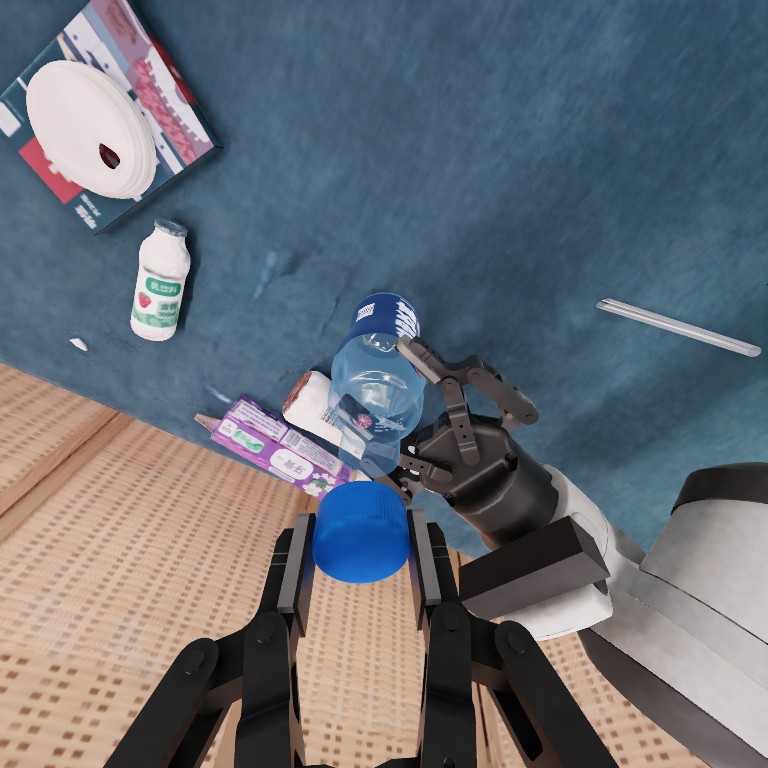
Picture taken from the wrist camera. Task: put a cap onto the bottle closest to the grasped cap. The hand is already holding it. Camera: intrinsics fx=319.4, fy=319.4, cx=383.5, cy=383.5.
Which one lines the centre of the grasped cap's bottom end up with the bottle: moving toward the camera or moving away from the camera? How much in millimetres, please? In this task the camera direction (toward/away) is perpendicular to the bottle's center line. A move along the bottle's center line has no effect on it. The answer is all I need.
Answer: toward, 0.6 mm

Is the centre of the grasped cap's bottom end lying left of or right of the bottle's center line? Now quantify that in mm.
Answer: left, 0.1 mm
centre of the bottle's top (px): (368, 457)

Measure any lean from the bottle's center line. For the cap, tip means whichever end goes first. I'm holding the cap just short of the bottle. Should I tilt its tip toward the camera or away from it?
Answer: Toward the camera.

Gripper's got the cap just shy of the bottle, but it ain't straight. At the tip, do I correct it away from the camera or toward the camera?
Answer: Toward

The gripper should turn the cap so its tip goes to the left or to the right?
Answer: So the tip goes to the right.

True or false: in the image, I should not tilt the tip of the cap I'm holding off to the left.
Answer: True
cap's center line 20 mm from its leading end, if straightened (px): (357, 558)
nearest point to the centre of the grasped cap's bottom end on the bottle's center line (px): (362, 513)
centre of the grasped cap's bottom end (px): (362, 514)
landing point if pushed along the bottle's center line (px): (368, 458)
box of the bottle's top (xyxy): [338, 434, 399, 477]
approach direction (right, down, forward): [0.05, -0.55, 0.83]
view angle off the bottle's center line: 46.9°
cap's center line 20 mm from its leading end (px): (361, 553)
